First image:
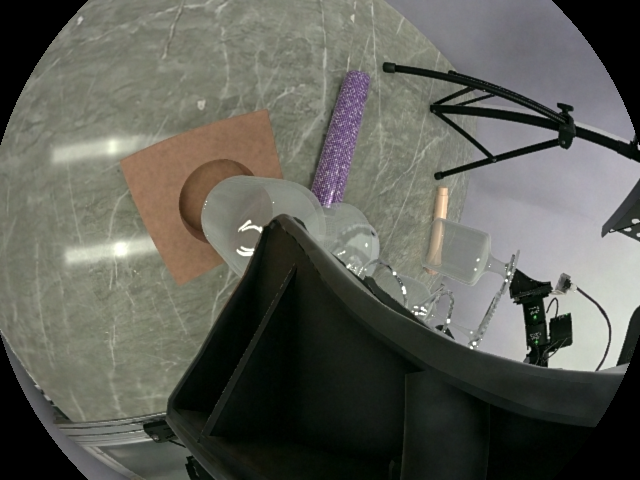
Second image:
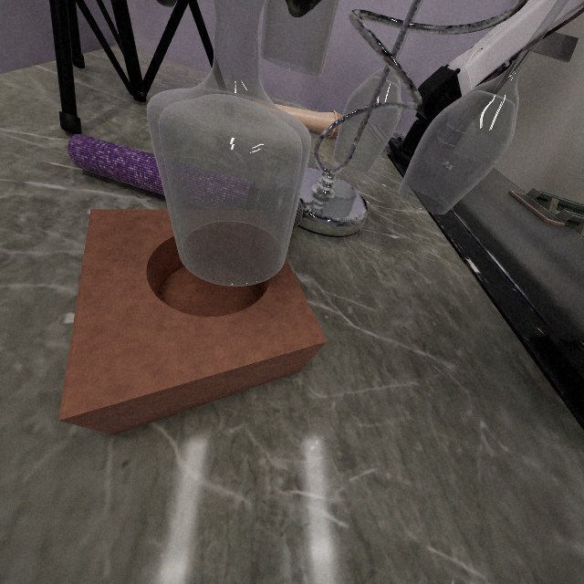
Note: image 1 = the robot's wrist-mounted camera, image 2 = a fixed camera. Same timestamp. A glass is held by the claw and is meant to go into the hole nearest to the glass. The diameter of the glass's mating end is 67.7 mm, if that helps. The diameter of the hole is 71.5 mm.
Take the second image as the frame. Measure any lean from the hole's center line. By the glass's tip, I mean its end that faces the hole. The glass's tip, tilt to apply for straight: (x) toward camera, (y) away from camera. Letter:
y

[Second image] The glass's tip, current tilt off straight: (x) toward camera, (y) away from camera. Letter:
x

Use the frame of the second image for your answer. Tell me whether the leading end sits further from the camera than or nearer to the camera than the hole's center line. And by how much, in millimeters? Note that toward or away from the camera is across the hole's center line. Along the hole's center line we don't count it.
14 mm further

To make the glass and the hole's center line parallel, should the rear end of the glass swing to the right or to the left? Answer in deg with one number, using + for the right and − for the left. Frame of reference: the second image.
3

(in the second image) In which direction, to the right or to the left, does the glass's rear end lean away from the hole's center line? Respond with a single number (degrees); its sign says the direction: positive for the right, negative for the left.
-3

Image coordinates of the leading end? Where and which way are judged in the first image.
(240, 216)

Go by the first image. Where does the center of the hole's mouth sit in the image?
(221, 203)

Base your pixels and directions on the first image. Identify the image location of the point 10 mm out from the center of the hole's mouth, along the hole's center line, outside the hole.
(224, 205)

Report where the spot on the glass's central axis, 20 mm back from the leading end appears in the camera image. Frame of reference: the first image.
(249, 220)

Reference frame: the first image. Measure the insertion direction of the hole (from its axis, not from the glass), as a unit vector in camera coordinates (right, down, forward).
[-0.59, -0.33, 0.73]

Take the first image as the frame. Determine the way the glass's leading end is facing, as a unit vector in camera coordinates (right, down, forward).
[-0.65, -0.27, 0.71]

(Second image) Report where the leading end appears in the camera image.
(235, 249)

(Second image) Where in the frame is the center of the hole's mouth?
(213, 266)

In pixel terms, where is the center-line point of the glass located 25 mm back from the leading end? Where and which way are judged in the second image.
(235, 214)

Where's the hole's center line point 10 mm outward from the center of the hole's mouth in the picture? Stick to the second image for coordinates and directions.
(213, 255)

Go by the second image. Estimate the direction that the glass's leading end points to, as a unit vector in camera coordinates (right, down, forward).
[-0.20, 0.65, 0.74]

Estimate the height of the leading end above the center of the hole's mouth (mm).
4

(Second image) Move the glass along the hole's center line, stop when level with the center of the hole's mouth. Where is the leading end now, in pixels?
(235, 252)

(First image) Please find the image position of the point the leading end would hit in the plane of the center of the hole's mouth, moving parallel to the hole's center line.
(238, 214)
